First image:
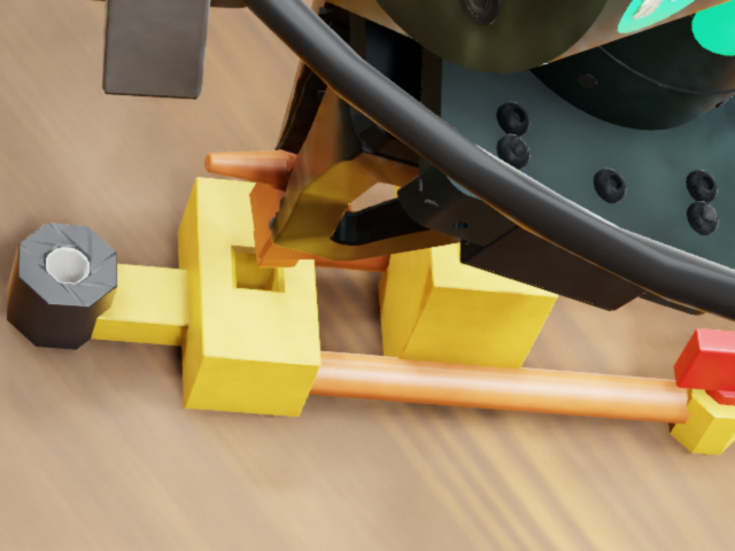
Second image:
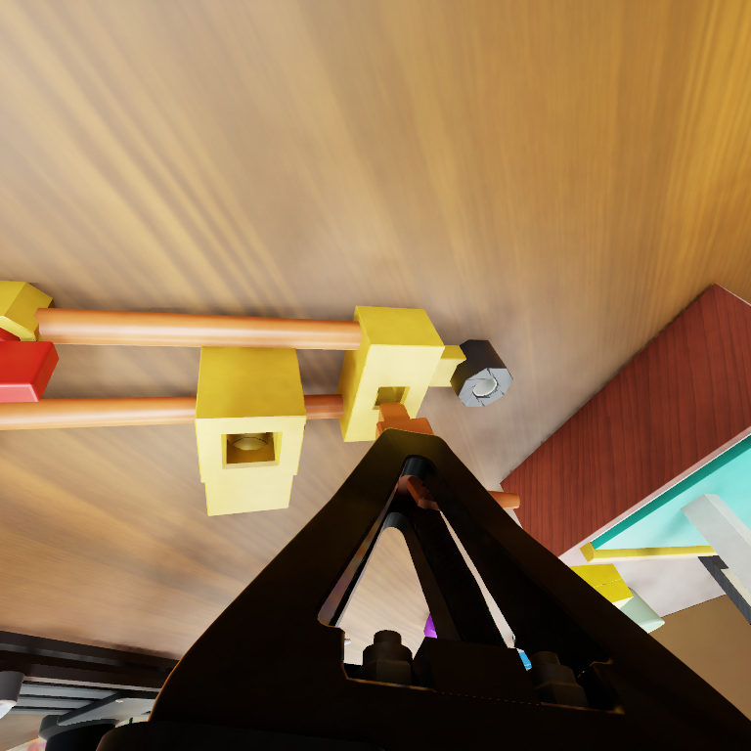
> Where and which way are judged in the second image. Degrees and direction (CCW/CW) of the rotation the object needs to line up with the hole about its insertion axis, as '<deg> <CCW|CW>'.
7.2 CW
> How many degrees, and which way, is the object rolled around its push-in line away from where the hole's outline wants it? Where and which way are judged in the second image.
7.2° counterclockwise.
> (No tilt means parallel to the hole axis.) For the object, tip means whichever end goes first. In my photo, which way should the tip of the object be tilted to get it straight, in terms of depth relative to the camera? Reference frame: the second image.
Toward the camera
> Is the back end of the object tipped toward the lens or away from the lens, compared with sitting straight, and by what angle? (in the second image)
Toward the lens, 9.1°
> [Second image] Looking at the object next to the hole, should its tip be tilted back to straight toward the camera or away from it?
Its tip should be tilted back toward the camera.
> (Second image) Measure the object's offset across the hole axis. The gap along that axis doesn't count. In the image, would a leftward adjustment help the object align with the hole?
No
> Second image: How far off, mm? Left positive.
1.9 mm
